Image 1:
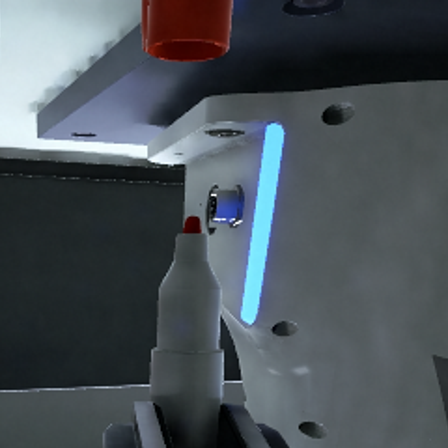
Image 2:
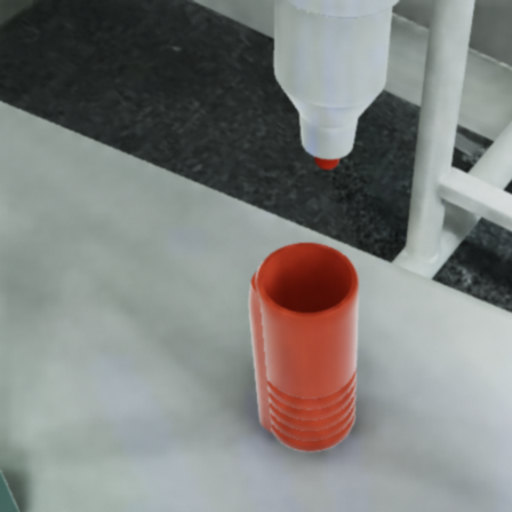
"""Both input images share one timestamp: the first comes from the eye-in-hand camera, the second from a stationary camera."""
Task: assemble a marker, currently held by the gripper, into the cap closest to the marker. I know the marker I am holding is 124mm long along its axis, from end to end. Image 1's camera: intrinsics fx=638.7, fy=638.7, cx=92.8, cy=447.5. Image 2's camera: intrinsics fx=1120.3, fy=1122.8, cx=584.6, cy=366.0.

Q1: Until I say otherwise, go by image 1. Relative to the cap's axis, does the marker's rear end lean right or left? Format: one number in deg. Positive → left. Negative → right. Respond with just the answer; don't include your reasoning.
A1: -1.0
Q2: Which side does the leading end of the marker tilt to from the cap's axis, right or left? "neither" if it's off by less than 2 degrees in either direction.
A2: neither
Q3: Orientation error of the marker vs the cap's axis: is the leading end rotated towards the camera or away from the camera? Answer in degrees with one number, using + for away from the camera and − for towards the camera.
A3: 4.2
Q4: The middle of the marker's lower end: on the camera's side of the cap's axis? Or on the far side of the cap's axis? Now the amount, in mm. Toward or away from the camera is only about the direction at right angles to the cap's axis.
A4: Far side, 5 mm
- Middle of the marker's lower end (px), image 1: (192, 215)
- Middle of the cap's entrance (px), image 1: (186, 50)
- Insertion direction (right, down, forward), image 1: [0.01, -0.95, -0.31]
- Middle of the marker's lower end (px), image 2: (326, 166)
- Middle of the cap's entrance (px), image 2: (307, 279)
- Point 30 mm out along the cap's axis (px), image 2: (306, 147)
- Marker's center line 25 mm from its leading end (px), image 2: (333, 14)
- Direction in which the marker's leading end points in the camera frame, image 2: [-0.21, 0.64, 0.74]
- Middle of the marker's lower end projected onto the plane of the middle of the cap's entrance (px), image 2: (324, 303)
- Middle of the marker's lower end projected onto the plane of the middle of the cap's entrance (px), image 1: (202, 56)
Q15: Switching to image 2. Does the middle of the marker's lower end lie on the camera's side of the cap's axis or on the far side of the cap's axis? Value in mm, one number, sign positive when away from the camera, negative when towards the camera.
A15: -5
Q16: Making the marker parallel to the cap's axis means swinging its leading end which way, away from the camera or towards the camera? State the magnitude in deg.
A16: Away, 4.1 degrees
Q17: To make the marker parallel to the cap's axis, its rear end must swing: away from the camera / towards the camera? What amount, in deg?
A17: Towards, 4.1 degrees
